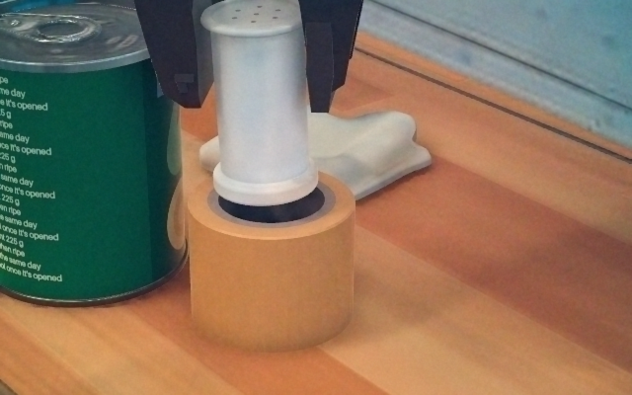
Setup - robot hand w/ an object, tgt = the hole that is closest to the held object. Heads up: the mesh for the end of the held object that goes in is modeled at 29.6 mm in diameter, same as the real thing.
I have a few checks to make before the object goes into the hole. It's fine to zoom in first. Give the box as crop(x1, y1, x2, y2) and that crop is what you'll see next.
crop(120, 0, 490, 370)
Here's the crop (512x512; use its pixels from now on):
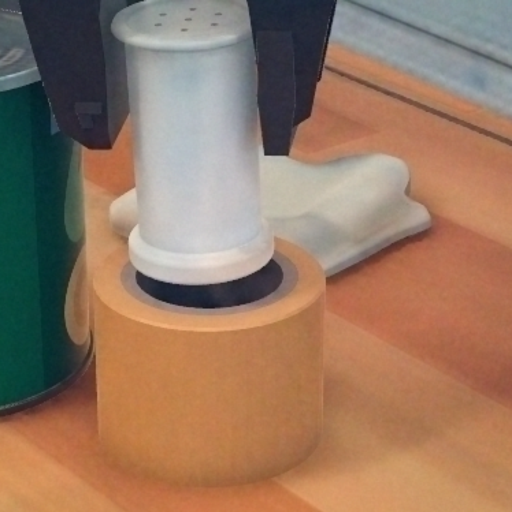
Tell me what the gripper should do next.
Swing the object's rear end 3 deg to the right, pivoting on its lower end. Move the object 2 mm to the right and 2 mm away from the viewer. Then slide it straight in.
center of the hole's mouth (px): (209, 275)
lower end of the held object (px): (202, 254)
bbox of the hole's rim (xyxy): [135, 244, 283, 308]
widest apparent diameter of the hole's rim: 147 px
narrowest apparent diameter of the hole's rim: 64 px
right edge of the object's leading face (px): (274, 251)
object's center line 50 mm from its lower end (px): (188, 21)
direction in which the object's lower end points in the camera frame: [0.04, 0.90, 0.43]
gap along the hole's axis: 5 mm
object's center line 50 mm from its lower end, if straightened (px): (199, 21)
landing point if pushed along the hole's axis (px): (202, 278)
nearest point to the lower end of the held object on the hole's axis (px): (209, 251)
